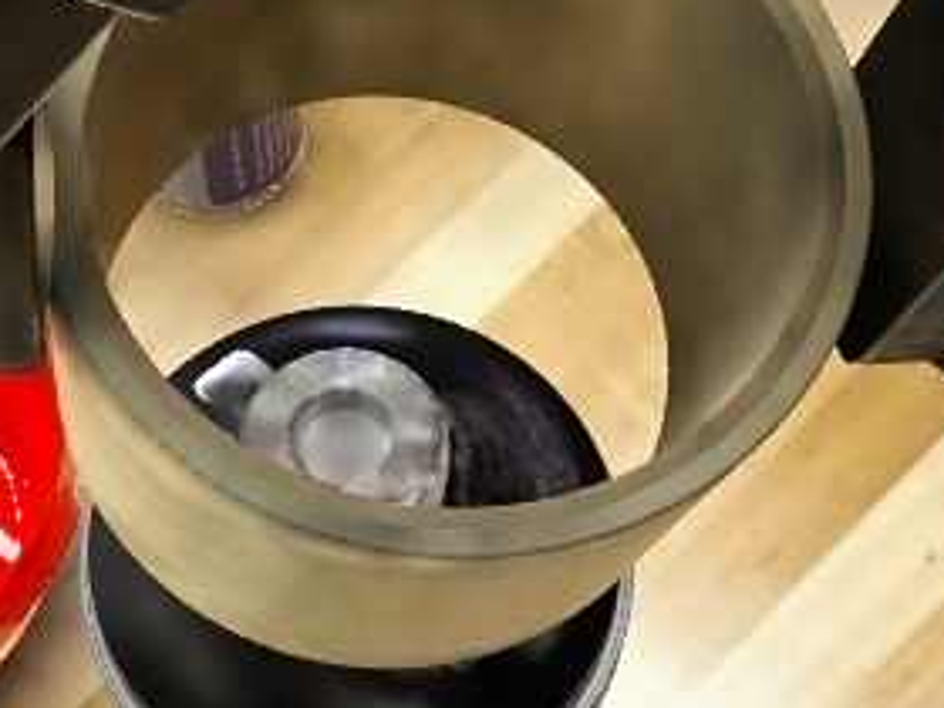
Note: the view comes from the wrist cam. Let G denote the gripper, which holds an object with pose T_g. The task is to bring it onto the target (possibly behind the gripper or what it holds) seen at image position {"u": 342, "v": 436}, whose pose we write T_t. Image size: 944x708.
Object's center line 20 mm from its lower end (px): (402, 280)
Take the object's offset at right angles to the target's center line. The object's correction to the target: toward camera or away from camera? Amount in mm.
Away from camera, 3.4 mm.
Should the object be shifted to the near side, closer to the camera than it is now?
No
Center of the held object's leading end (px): (377, 354)
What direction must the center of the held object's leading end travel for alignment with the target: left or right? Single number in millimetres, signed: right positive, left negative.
-4.0
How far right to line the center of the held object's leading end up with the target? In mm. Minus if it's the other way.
-4.0
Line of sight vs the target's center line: 24°
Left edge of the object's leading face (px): (55, 359)
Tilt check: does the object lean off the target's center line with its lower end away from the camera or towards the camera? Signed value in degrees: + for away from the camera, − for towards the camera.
7
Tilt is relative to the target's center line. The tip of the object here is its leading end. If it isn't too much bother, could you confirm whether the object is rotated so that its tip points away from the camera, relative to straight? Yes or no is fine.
Yes
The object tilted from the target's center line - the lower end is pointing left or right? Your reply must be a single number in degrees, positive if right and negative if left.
-6
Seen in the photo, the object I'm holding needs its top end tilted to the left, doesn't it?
Yes
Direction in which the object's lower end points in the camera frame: [0.06, 0.24, 0.97]
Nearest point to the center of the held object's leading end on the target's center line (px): (335, 326)
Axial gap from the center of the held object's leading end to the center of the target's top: 27.2 mm
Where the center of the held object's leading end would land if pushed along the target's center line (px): (379, 463)
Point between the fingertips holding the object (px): (417, 302)
